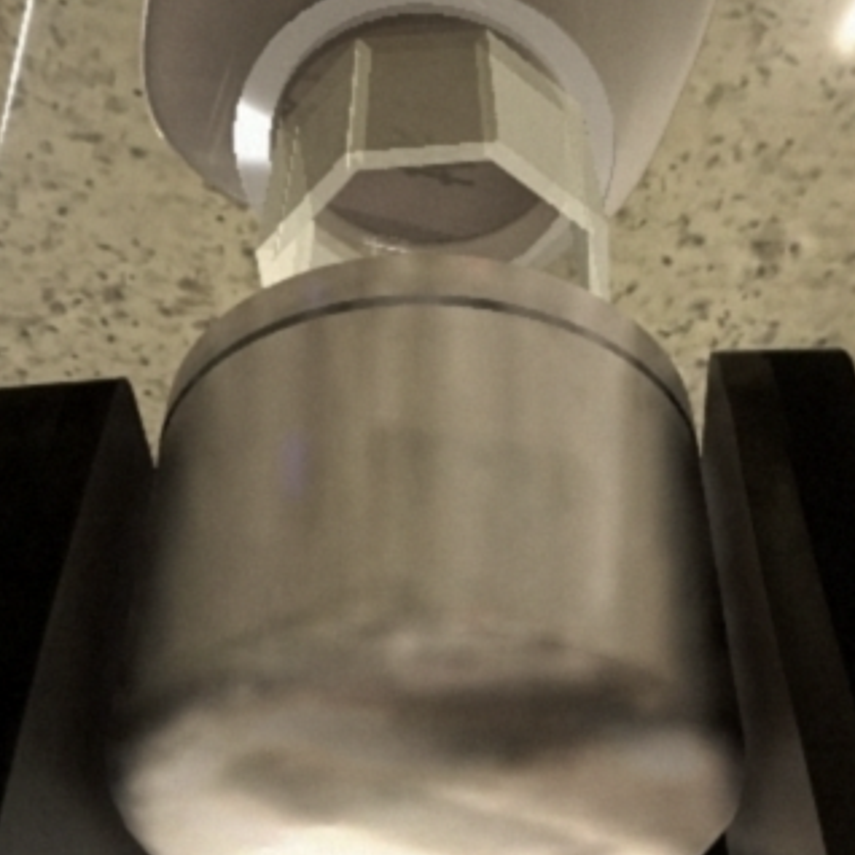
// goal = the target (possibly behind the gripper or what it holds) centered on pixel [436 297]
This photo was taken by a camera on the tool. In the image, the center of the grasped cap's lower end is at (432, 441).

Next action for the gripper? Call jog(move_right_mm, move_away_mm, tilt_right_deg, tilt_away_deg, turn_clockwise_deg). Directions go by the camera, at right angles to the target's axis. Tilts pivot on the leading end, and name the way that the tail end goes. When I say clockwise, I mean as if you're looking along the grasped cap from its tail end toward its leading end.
jog(0.3, 2.5, 1, -9, 0)

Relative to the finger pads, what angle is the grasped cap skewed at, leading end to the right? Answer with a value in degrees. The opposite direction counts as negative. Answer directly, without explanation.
+0.8
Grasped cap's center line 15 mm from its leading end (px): (429, 669)
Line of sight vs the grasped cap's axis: 50.0°
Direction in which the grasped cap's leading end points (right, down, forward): [-0.04, -0.67, 0.74]
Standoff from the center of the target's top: 18.2 mm
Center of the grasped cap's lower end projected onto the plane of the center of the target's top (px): (432, 269)
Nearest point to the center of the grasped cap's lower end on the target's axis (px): (437, 472)
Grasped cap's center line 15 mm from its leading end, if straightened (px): (433, 641)
